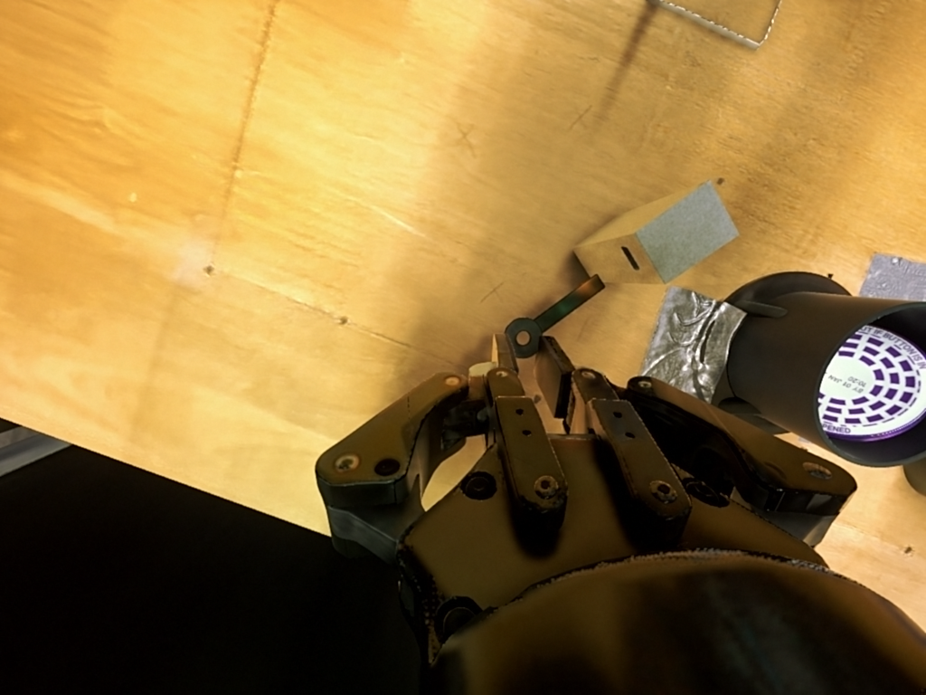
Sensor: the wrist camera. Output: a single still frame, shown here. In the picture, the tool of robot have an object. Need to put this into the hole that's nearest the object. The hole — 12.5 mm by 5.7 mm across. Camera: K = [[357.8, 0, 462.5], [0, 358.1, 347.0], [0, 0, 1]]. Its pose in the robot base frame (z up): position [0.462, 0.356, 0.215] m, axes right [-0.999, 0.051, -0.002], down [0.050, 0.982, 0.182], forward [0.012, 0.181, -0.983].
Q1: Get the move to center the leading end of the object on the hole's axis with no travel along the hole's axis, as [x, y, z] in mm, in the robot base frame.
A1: [1.4, -2.2, 9.5]
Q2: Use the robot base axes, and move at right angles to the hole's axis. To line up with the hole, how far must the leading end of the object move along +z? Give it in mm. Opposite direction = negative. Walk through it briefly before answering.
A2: Move toward the bottom of the picture ≈ -0.6 mm, along [-0.53, 0.82, 0.21]
Move to the far side ≈ -9.8 mm, along [-0.11, 0.18, -0.98]
z: -0.6 × 0.21 + -9.8 × -0.98 = 9.5 mm
So: 9.5
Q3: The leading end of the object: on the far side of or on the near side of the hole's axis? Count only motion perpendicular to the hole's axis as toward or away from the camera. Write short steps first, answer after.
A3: Leading end at [601, 280], hole at [630, 258]
Gap along the axis ≈ 12.2 mm
Pushed straight in, it lands at [624, 264]
Its miss has a component of 8.8 px to the far side
Scale that way ≈ 0.89 px/mm
Offset = 8.8 / 0.89 = 9.9 mm
So: Far side
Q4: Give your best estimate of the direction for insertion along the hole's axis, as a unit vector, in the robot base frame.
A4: [-0.84, -0.54, 0.00]
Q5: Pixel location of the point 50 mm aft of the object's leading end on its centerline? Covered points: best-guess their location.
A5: [515, 344]
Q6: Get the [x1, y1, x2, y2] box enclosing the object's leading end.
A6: [596, 273, 606, 286]
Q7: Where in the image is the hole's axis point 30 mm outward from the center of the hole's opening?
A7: [572, 298]
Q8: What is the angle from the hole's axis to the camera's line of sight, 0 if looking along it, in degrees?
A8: 68°
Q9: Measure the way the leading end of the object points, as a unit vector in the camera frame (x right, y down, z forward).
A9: [0.80, -0.60, -0.07]
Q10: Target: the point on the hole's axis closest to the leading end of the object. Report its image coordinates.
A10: [606, 275]
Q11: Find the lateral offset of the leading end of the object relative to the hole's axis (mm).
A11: 9.9 mm
